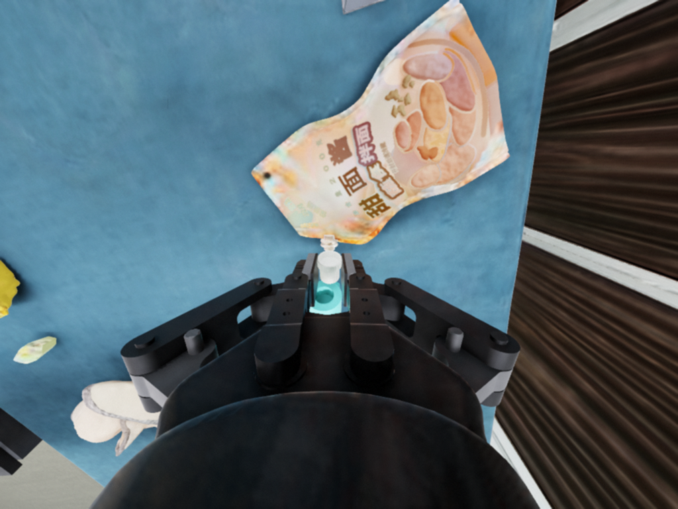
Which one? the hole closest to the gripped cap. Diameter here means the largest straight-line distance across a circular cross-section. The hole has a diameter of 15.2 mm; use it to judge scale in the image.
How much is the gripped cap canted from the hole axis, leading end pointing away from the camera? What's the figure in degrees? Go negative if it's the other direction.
-5
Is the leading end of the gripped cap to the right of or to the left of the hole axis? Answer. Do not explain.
Right
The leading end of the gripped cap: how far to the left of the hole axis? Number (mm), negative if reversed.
-5
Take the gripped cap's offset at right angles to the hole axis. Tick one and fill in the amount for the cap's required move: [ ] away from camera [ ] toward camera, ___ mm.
Toward camera, 8 mm
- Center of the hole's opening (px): [324, 294]
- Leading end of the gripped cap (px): [329, 276]
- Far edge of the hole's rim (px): [323, 286]
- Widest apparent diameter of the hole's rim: 20 px
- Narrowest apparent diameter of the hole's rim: 17 px
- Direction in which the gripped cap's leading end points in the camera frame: [-0.02, 0.74, 0.67]
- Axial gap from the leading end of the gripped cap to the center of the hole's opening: 11 mm
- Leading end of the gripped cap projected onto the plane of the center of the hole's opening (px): [329, 285]
